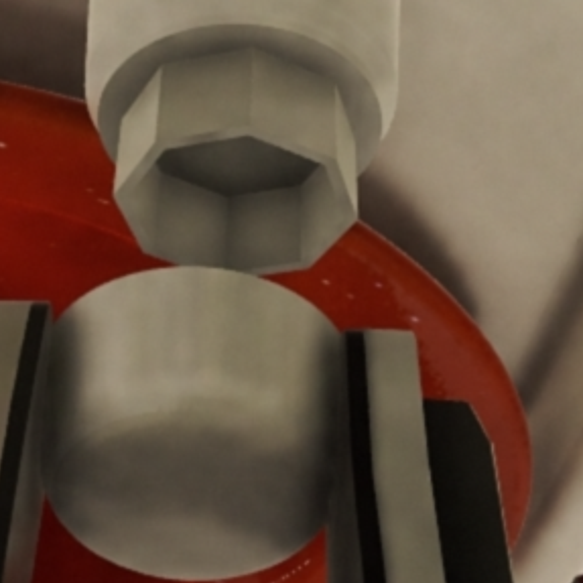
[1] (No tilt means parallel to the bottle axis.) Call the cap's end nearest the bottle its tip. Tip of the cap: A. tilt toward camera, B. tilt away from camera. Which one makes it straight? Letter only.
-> A

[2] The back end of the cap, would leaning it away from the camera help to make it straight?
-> Yes

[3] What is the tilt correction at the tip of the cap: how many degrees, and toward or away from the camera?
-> 9° toward the camera

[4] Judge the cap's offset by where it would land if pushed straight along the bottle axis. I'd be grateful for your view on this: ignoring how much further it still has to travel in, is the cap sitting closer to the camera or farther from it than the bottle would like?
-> farther

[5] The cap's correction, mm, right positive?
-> 3.3 mm

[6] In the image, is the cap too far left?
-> Yes

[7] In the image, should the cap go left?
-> No
